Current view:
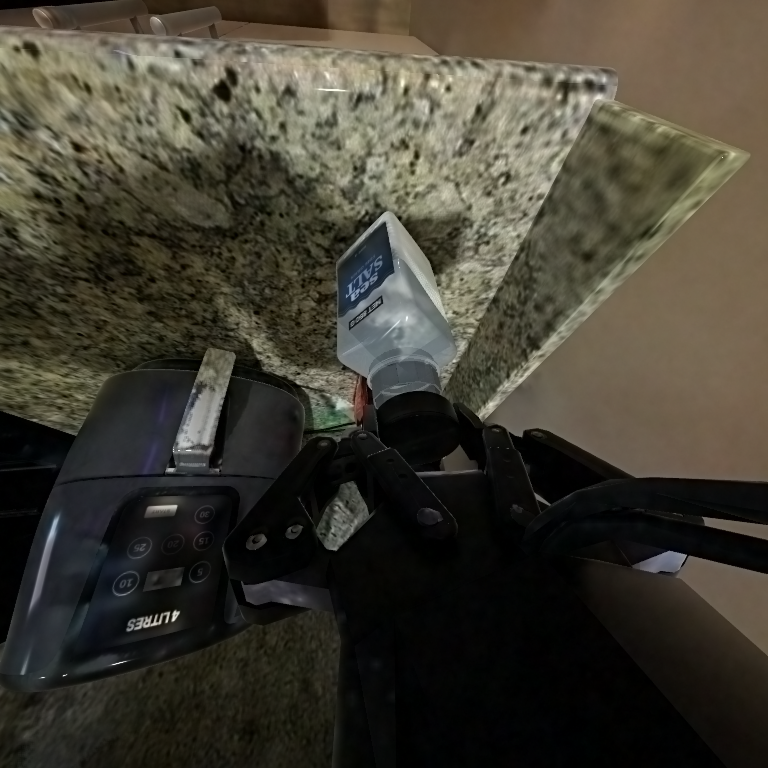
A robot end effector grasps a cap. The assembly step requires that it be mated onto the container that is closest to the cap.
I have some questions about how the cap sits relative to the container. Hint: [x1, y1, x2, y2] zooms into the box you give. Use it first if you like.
[340, 330, 470, 460]
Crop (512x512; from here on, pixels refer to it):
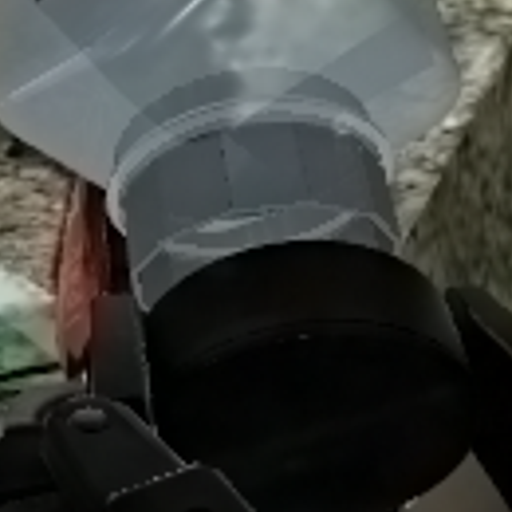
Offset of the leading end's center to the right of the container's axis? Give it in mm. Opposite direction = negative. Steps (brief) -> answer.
Leading end at (291, 351), container at (266, 275)
Gap along the axis ≈ 15.3 mm
Pushed straight on, it lands at (277, 273)
Its miss has a component of 11.6 px to the right
Scale that way ≈ 5.57 px/mm
Offset = 11.6 / 5.57 = 2.1 mm
So: 2.1
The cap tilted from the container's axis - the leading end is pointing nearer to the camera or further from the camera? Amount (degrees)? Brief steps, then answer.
If it were straight, the cap would be seen about 68° from end-on
It's seen about 52° from end-on
Its rear end leans 68 - 52 = 16° nearer to the camera, so its leading end points further from the camera
So: Further, 16 deg
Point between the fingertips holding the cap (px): (284, 332)
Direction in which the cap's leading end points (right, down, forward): [-0.06, -0.68, 0.73]
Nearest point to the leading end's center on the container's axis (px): (279, 353)
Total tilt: 16 deg
